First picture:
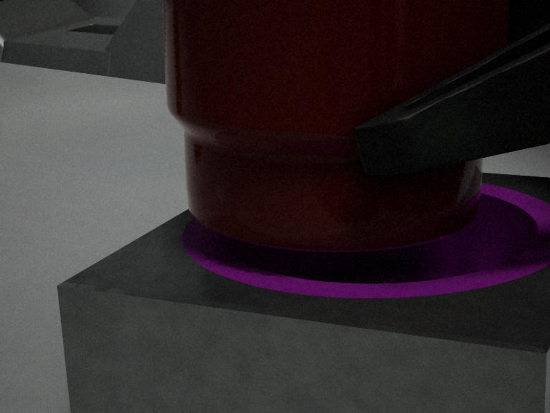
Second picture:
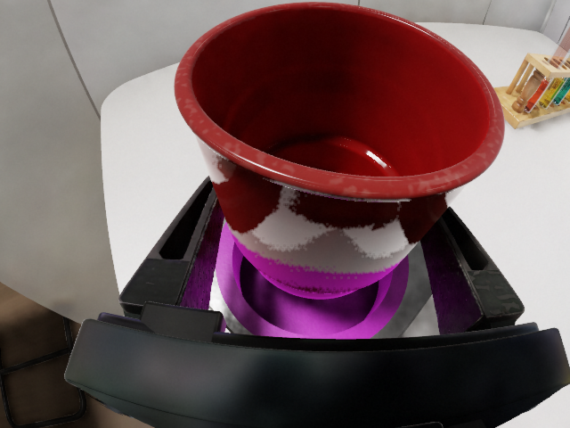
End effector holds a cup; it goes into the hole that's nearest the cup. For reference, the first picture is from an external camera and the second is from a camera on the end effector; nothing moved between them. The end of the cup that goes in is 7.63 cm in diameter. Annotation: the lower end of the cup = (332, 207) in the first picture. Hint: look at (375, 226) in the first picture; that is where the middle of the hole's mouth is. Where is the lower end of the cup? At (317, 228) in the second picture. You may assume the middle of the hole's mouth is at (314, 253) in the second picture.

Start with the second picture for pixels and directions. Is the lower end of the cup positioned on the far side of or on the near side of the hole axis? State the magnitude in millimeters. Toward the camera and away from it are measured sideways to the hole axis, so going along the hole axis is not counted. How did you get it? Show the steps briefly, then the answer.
The second picture: bottom at (317, 228), hole at (314, 253)
The first picture: bottom at (332, 207), hole at (375, 226)
Let g be the gap along the axis, d the offset away from the second picture's camera, and s the offset to the right in the second picture
s ≈ -0.6 mm
In the second picture it looks 11.9 mm out along the axis: 0.43 g + 0.9 d = 11.9
In the first picture it looks 4.5 mm out along the axis: 0.95 g - 0.07 d + 0.3 s = 4.5
Solving: g = 5.7 mm, d = 10.5 mm
=> 10.5 mm to the far side
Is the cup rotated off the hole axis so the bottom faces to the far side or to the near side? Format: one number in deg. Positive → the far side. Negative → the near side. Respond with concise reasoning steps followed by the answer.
If it were straight, the cup would be seen about 30° from end-on
It's seen about 28° from end-on
Its upper end leans 30 - 28 = 2° to the near side, so its bottom points to the far side
=> +2
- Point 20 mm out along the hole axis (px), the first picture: (373, 145)
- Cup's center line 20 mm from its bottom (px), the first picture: (333, 125)
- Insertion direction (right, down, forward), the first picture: [0.04, 0.96, 0.29]
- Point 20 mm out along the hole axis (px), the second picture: (318, 232)
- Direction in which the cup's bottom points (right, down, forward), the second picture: [0.01, 0.51, 0.86]
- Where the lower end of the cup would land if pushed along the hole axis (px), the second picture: (316, 234)
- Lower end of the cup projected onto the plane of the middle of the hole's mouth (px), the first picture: (333, 230)
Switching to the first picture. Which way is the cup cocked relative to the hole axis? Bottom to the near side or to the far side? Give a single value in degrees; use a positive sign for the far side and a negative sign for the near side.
-1
